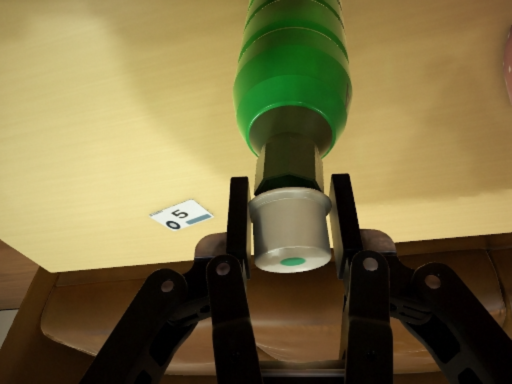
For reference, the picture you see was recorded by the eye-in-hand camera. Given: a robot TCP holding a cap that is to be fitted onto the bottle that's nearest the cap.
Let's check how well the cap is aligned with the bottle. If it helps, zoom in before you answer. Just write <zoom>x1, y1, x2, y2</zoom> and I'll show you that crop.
<zoom>210, 160, 370, 320</zoom>
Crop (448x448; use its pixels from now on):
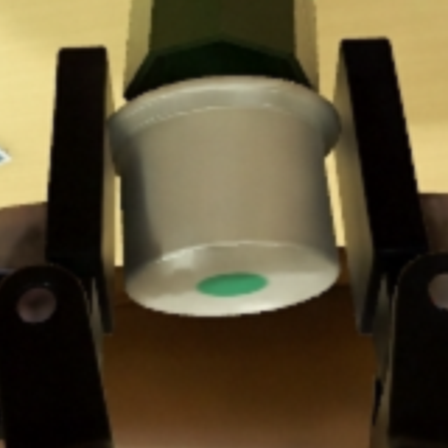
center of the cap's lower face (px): (218, 133)
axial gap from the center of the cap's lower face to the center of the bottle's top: 4.6 mm
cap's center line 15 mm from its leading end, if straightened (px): (215, 219)
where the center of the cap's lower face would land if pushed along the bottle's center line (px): (218, 108)

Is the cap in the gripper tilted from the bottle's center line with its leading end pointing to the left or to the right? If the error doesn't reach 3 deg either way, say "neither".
left

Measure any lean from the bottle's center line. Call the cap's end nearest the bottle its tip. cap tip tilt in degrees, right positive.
-6.3

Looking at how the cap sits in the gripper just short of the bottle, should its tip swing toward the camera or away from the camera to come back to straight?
Its tip should swing 10.2° away from the camera.

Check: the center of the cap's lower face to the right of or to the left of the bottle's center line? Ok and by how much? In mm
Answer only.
left, 0.1 mm

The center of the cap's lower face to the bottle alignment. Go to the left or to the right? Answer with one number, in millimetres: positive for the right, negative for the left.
0.1

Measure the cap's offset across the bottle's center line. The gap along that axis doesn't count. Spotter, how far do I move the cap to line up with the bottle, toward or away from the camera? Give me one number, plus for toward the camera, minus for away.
+2.2 mm
